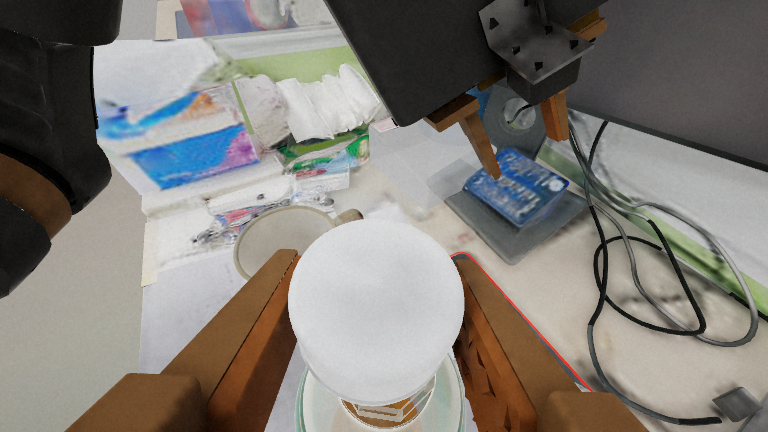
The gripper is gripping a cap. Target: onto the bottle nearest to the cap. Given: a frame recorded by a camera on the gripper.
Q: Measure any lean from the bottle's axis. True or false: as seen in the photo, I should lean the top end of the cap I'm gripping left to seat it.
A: True
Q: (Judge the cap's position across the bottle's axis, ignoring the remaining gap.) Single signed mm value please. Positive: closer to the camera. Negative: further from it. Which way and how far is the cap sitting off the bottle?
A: -2.4
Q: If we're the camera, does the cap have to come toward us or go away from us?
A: toward us
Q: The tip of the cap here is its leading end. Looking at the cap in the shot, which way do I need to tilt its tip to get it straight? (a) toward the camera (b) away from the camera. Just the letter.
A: a
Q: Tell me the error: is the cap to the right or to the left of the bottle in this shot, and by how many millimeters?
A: To the left, 3.3 millimeters
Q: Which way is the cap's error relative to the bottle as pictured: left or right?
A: Left
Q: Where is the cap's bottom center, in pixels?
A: (374, 318)
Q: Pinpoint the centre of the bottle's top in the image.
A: (386, 355)
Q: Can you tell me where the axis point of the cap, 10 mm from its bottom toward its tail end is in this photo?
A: (376, 298)
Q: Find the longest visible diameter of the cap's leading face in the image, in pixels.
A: 150
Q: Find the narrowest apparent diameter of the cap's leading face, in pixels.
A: 148
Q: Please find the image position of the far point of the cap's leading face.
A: (379, 256)
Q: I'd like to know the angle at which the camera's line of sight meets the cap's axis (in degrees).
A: 20.9
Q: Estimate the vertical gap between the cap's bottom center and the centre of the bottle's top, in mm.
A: 15.6
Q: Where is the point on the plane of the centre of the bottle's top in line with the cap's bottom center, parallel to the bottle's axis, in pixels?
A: (373, 344)
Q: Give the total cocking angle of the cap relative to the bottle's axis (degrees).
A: 2.5
